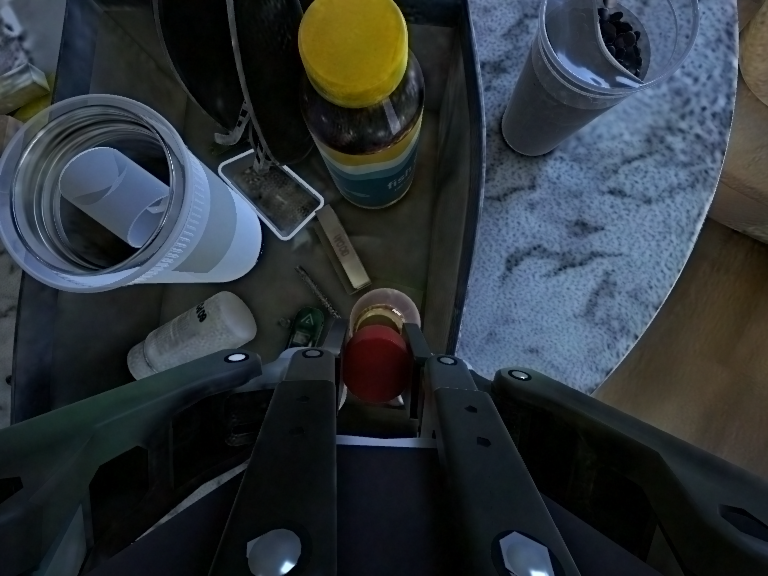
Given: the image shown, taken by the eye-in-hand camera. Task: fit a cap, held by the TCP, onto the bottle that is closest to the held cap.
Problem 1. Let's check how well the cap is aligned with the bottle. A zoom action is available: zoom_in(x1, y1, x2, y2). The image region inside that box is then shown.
zoom_in(310, 300, 440, 430)
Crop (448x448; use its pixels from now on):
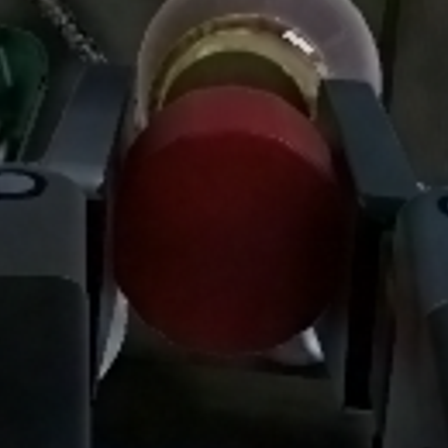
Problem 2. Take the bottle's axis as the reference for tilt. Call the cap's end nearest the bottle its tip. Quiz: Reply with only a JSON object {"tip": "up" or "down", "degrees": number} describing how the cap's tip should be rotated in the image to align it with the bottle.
{"tip": "down", "degrees": 14}
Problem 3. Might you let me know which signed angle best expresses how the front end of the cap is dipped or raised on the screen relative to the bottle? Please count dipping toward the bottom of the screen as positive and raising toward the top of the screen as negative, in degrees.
-14°
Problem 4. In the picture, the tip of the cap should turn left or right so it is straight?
right
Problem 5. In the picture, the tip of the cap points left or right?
left
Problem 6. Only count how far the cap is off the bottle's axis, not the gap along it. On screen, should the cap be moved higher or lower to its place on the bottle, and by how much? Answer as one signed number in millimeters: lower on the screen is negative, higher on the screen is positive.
+6 mm
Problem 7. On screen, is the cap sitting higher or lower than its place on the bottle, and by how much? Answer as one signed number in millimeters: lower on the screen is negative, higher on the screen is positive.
-6 mm
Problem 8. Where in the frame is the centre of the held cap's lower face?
[229, 186]
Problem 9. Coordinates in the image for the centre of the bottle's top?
[234, 125]
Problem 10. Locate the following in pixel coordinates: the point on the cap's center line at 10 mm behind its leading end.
[230, 226]
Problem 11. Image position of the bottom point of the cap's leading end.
[229, 284]
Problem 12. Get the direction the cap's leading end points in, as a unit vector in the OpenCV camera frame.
[-0.03, -0.20, 0.98]
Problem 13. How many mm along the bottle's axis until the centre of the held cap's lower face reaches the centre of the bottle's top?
Unclear from nearly end-on: probably 4 to 18 mm. A look from the side would settle it.
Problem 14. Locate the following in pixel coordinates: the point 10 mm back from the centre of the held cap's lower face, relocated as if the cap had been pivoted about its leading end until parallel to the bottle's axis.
[223, 202]
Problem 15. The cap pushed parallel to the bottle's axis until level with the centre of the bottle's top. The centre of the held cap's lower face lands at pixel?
[233, 175]
